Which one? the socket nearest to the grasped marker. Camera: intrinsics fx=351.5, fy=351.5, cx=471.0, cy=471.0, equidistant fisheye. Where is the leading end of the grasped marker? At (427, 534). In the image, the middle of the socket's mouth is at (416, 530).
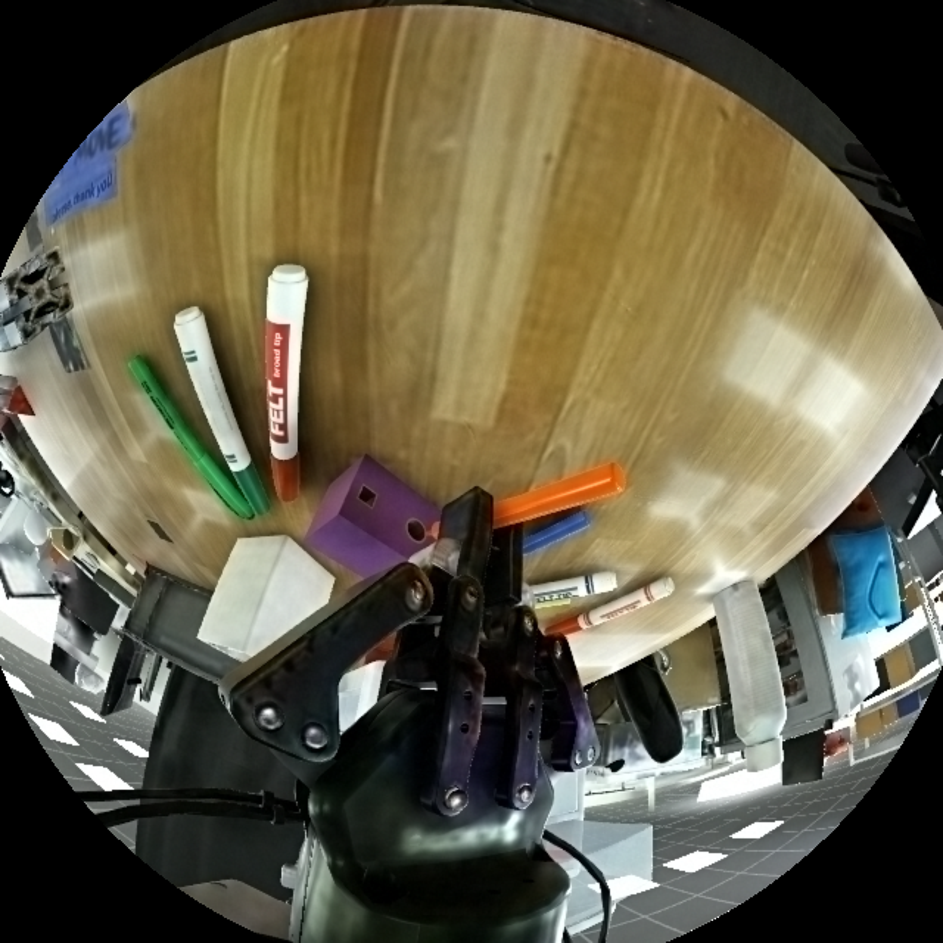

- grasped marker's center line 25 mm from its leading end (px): (460, 524)
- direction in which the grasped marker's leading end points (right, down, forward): [-0.65, 0.29, 0.70]
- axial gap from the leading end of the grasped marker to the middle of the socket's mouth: 8 mm
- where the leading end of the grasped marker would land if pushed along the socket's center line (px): (416, 539)
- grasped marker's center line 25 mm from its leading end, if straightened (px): (465, 515)
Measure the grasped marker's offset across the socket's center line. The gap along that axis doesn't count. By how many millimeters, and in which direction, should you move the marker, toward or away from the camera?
3 mm away from the camera
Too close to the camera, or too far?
Too close.
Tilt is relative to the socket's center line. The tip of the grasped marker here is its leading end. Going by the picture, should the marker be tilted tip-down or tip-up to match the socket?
tip-down
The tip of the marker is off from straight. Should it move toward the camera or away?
toward
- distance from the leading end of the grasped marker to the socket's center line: 5 mm
